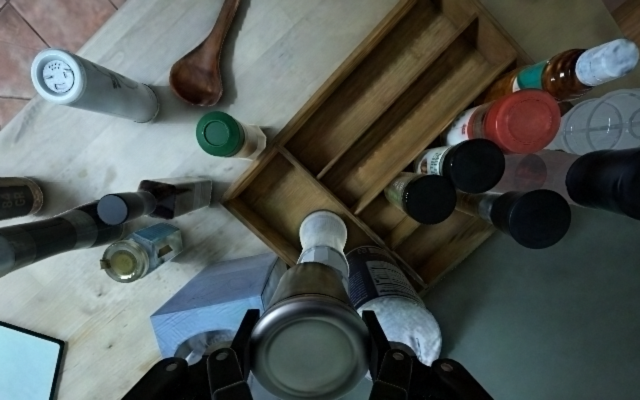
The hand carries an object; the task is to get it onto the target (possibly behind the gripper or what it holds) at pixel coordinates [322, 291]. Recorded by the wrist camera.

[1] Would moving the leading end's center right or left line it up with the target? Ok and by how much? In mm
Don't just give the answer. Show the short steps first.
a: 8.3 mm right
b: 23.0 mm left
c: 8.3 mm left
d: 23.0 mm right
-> Leading end at (310, 291), target at (322, 291)
Gap along the axis ≈ 4.6 mm
Pushed straight on, it lands at (311, 288)
Its miss has a component of 11.0 px left
Scale that way ≈ 1.33 px/mm
Offset = 11.0 / 1.33 = 8.3 mm
Final answer: a
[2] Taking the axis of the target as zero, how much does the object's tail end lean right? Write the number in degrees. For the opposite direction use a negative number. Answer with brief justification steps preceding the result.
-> Leading end at (310, 291)
50 mm back along its center line: (310, 342)
If it were straight, that would be at (306, 335)
The difference has a component of 5.0 px right
At about 1.83 px/mm, that's 5.0 / 1.83 = 2.7 mm
Its tail end leans asin(2.7 / 50) = 3° that way, so its leading end points left
Final answer: 3
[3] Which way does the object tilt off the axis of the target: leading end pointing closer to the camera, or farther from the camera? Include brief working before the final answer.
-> If it were straight, the object would be seen about 28° from end-on
It's seen about 32° from end-on
Its tail end leans 32 - 28 = 4° farther from the camera, so its leading end points closer to the camera
Final answer: Closer
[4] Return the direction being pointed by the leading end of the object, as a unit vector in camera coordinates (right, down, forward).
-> [-0.03, -0.22, 0.98]
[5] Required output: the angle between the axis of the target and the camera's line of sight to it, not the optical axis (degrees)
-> 27°
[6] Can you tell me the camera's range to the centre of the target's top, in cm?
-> 20.8 cm
